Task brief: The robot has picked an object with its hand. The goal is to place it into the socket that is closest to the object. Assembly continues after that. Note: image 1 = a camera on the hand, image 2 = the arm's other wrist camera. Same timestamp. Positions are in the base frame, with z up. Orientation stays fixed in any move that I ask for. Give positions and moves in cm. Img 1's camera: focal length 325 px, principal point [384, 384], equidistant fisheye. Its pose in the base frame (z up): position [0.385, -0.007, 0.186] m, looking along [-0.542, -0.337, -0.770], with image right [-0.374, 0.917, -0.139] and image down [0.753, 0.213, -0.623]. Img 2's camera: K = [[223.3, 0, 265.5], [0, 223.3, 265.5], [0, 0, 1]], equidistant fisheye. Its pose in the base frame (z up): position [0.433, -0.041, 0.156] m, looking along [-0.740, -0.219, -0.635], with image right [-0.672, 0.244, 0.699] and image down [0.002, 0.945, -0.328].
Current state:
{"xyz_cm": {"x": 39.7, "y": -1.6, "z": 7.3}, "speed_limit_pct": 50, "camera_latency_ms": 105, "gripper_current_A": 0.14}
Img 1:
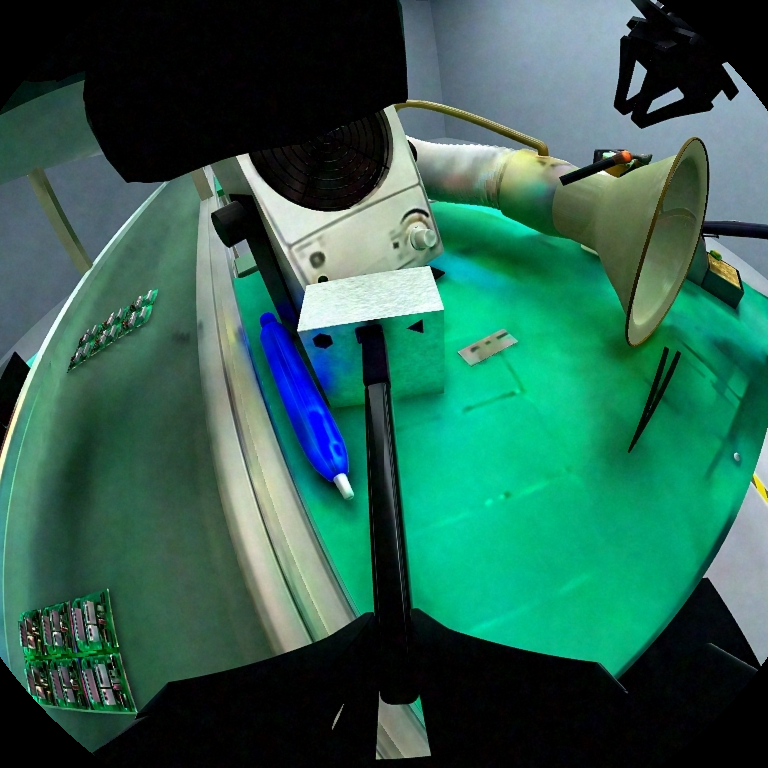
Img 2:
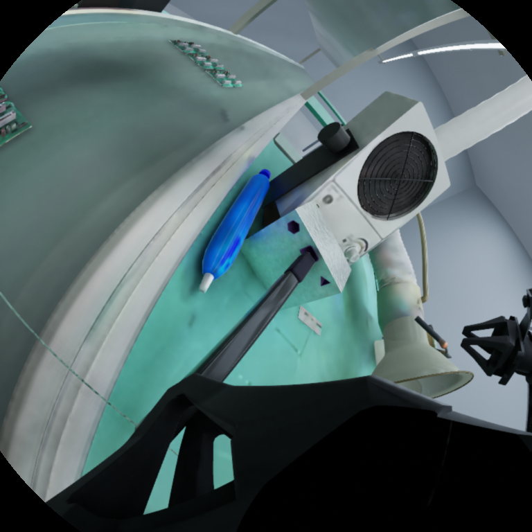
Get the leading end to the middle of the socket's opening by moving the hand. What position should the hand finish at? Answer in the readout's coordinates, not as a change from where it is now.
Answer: {"x": 39.7, "y": -1.8, "z": 7.5}
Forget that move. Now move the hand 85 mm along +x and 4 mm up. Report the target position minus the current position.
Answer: {"x": 8.5, "y": 0.0, "z": 0.4}
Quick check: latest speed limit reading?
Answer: 50%
